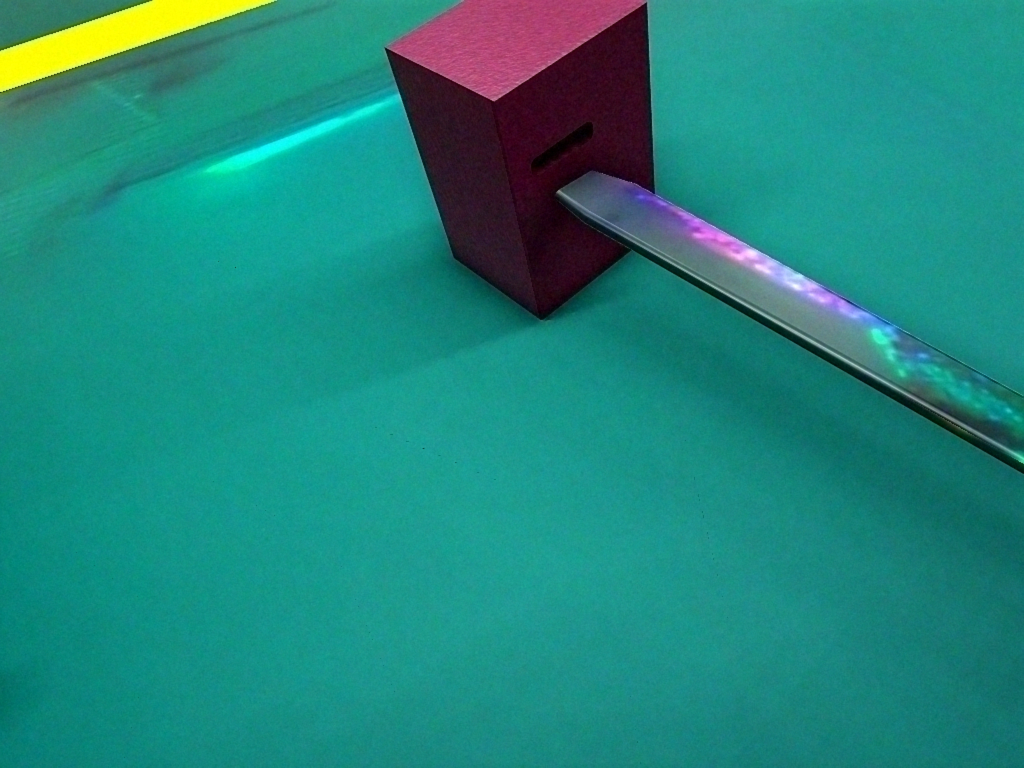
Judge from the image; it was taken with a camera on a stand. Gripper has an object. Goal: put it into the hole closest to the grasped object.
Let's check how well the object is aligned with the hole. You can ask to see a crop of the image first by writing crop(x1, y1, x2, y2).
crop(400, 30, 730, 360)
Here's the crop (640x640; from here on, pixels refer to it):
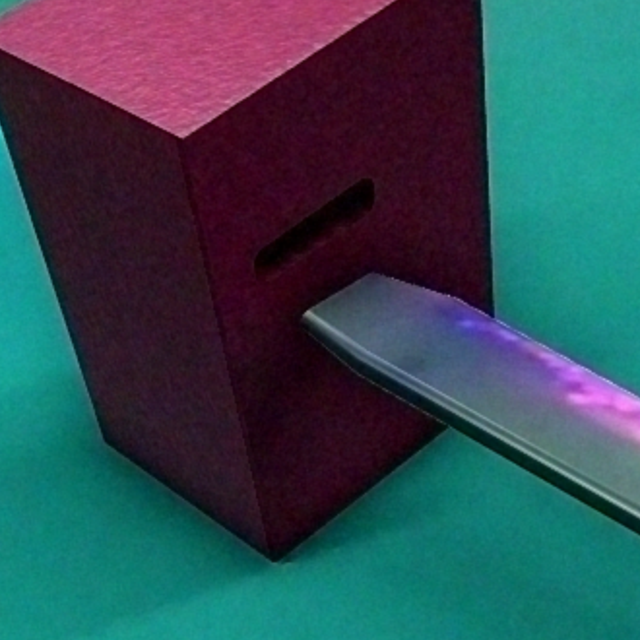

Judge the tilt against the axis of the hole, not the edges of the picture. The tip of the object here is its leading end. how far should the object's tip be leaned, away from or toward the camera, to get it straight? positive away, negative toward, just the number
+5.6°

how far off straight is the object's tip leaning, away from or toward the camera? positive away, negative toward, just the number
-5.6°

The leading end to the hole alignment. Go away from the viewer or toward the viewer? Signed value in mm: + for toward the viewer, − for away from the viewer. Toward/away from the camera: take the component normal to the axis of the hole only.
3.7

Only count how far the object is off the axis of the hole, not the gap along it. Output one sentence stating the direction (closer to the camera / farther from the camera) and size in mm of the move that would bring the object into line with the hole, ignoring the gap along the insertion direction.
Move it 3.7 mm closer to the camera.

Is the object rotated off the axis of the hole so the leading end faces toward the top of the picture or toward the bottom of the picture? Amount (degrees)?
Up, 0.7°

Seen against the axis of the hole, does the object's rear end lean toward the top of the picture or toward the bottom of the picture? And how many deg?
Down, 0.7°

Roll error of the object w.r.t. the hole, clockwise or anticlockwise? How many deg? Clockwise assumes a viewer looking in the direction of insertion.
Clockwise, 9.8°

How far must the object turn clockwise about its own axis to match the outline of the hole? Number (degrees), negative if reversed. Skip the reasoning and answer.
-9.8

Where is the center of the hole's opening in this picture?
[315, 231]

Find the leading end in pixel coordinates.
[338, 299]

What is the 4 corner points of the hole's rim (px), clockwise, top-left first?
[251, 255], [372, 172], [376, 207], [258, 290]

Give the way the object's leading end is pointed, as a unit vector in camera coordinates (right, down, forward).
[-0.70, -0.54, 0.48]

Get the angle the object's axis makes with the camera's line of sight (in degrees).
57.2°

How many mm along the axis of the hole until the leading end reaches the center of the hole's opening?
2.8 mm

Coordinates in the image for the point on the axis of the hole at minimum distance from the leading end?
[337, 242]

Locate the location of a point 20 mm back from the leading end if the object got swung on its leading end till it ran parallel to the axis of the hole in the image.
[509, 391]
